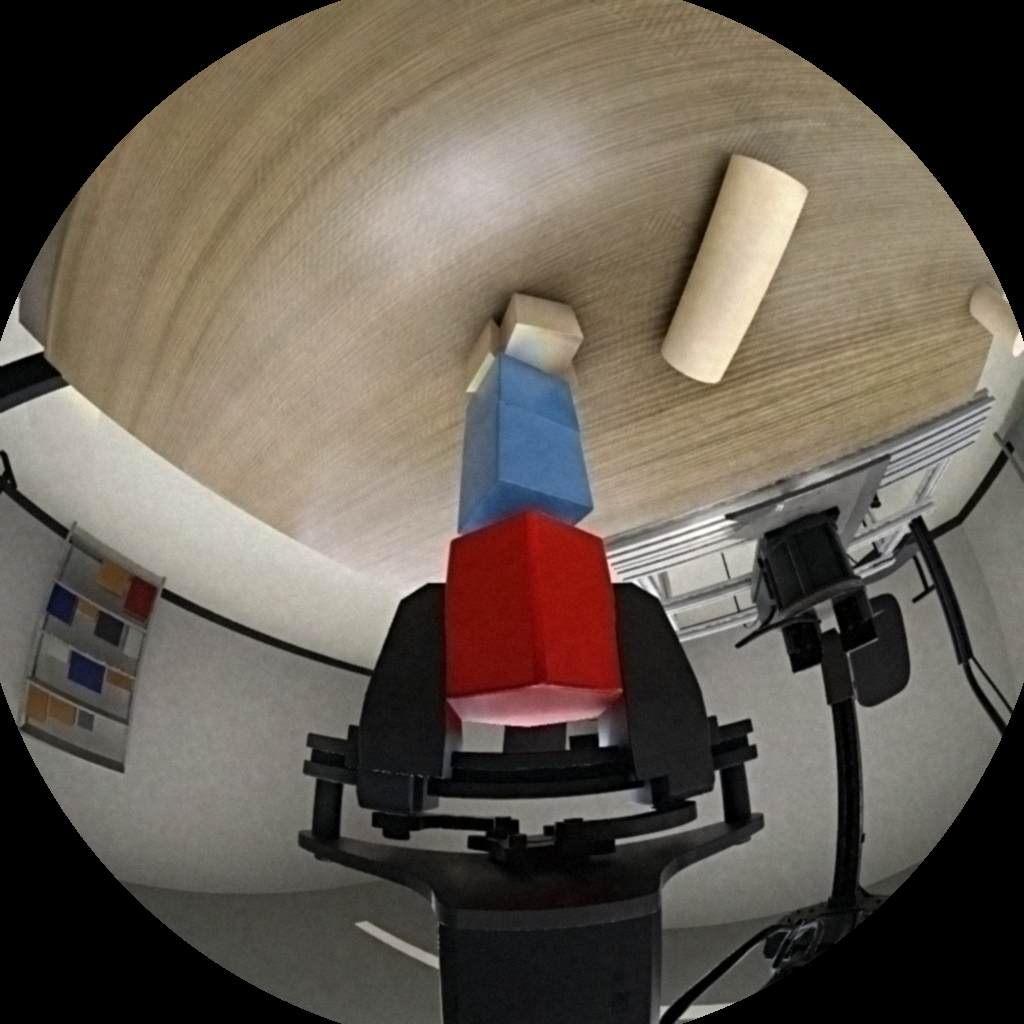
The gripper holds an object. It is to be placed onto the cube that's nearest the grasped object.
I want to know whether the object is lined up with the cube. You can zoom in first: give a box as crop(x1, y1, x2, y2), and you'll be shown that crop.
crop(340, 390, 740, 790)
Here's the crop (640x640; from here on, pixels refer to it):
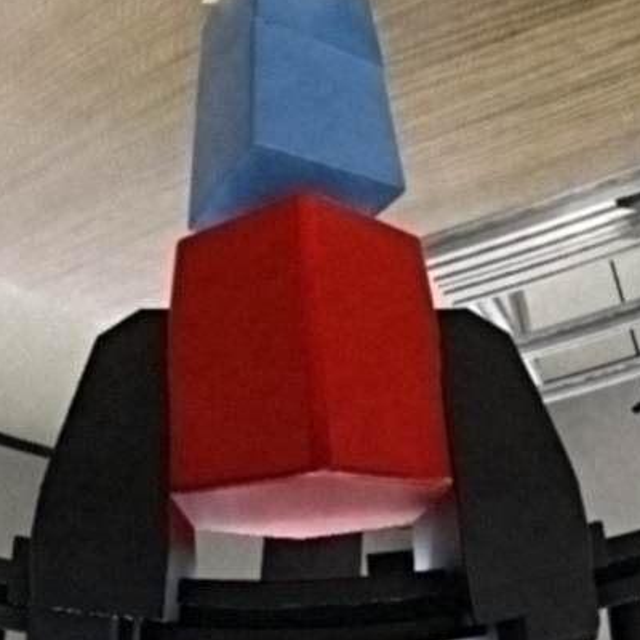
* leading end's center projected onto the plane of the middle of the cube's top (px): (295, 219)
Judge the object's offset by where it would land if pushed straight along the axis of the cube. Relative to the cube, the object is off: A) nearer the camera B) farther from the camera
B
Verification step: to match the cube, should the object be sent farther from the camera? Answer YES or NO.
NO
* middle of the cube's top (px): (293, 213)
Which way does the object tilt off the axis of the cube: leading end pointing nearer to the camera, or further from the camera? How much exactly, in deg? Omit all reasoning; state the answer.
further, 7°
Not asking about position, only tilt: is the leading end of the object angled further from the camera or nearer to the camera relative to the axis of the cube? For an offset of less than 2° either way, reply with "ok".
further
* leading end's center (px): (298, 277)
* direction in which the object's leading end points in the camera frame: [-0.01, -0.74, 0.67]
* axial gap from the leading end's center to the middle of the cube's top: 11.9 mm
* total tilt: 7°
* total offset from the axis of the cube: 1.9 mm
